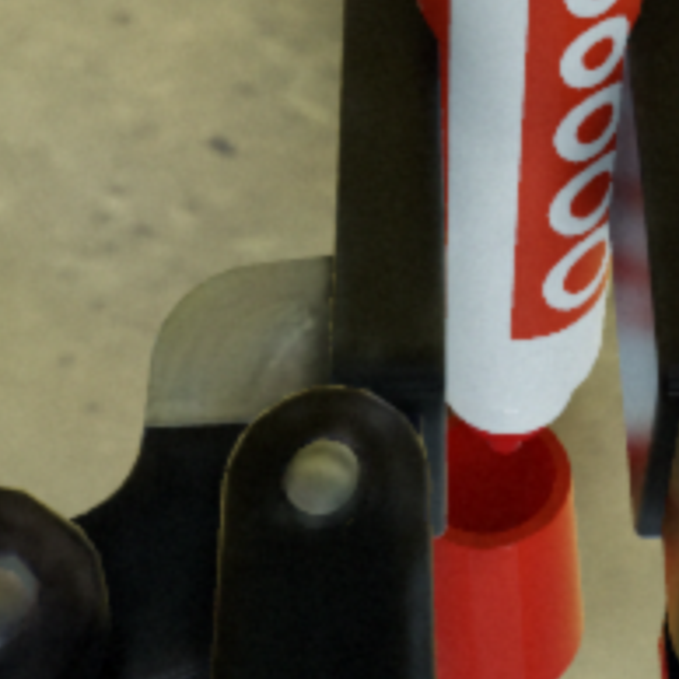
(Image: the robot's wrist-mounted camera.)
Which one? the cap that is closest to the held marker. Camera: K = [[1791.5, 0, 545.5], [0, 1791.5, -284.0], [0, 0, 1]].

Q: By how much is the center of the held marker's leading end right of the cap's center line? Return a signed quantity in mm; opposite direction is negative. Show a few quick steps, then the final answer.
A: Leading end at [504, 438], cap at [487, 474]
Gap along the axis ≈ 8.6 mm
Pushed straight in, it lands at [507, 498]
Its miss has a component of 18.1 px right
Scale that way ≈ 10.28 px/mm
Offset = 18.1 / 10.28 = 1.8 mm
Answer: 1.8

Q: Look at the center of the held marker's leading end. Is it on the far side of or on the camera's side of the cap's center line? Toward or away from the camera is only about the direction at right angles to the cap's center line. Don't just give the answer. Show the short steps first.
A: Leading end at [504, 438], cap at [487, 474]
Gap along the axis ≈ 8.6 mm
Pushed straight in, it lands at [507, 498]
Its miss has a component of 25.6 px towards the camera
Scale that way ≈ 8.79 px/mm
Offset = 25.6 / 8.79 = 2.9 mm
Answer: camera's side

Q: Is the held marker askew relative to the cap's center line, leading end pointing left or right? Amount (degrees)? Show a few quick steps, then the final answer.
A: Leading end at [504, 438]
50 mm back along its center line: [524, 63]
If it were straight, that would be at [480, 17]
The difference has a component of 39.8 px right
At about 12.55 px/mm, that's 39.8 / 12.55 = 3.2 mm
Its back end leans asin(3.2 / 50) = 4° that way, so its leading end points left
Answer: left, 4°

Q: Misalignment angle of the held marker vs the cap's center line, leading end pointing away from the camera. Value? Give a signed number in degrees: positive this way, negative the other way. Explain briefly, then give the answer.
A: If it were straight, the held marker would be seen about 39° from end-on
It's seen about 33° from end-on
Its back end leans 39 - 33 = 6° towards the camera, so its leading end points away from the camera
Answer: 6
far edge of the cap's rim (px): [484, 418]
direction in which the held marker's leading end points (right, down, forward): [-0.05, 0.82, 0.57]
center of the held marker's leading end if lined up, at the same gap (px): [484, 414]
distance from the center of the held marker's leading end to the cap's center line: 3.4 mm
